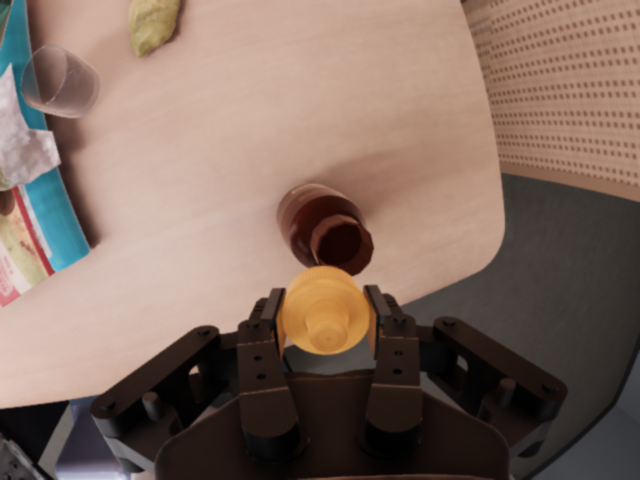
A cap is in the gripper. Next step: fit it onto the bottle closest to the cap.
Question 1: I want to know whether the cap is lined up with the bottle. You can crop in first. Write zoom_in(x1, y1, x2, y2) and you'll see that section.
zoom_in(250, 160, 420, 330)
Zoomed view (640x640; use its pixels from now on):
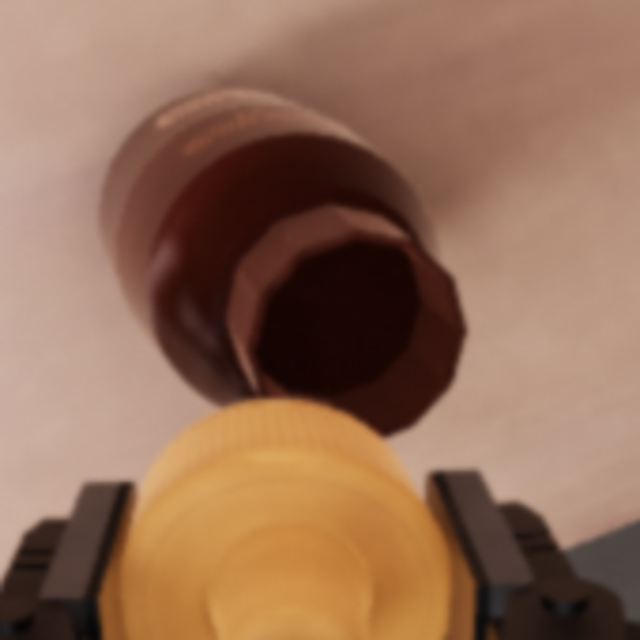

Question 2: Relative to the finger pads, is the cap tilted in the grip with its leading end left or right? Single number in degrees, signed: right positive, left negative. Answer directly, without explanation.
0

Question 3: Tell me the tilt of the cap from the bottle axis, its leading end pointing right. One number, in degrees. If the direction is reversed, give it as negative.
11

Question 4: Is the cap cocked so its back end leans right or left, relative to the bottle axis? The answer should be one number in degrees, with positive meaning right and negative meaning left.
-11

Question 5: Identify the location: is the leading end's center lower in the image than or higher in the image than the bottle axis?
Lower

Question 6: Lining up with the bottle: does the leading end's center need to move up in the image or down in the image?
Up
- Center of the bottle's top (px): [359, 341]
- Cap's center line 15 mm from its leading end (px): [278, 581]
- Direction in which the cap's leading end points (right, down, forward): [-0.01, -0.30, 0.95]
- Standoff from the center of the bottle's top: 2.5 cm
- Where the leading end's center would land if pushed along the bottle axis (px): [244, 452]
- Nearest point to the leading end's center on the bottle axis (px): [410, 399]
